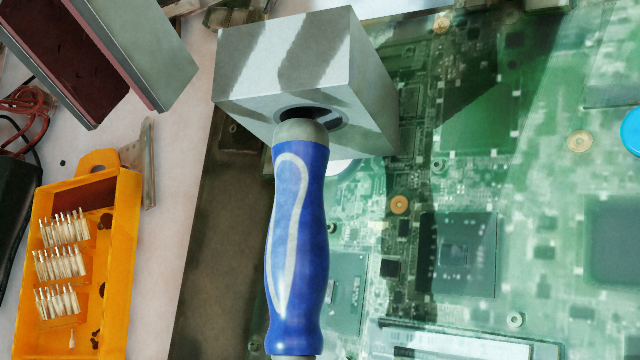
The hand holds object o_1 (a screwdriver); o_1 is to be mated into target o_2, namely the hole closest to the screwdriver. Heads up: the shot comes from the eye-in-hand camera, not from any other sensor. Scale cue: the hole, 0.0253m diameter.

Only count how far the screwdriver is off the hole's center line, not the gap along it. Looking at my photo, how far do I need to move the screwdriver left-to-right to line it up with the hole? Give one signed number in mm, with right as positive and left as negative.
+4 mm
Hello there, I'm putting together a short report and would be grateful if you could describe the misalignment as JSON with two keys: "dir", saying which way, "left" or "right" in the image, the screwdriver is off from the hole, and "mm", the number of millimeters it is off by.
{"dir": "left", "mm": 4}
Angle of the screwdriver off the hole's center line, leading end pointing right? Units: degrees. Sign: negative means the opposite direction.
-1
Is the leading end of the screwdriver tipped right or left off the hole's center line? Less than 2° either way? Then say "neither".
neither
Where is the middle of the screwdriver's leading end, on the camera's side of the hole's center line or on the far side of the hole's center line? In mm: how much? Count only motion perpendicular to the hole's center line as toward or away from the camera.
2 mm to the far side
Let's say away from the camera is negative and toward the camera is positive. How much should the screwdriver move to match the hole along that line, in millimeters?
+2 mm
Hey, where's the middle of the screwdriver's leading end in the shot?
(301, 122)
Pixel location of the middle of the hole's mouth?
(311, 119)
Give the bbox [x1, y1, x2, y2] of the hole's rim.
[279, 106, 342, 131]
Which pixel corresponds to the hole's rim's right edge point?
(342, 121)
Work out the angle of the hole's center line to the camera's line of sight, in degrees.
67
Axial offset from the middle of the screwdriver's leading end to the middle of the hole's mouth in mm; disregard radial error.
1 mm
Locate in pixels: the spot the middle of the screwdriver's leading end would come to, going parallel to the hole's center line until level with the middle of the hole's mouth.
(301, 120)
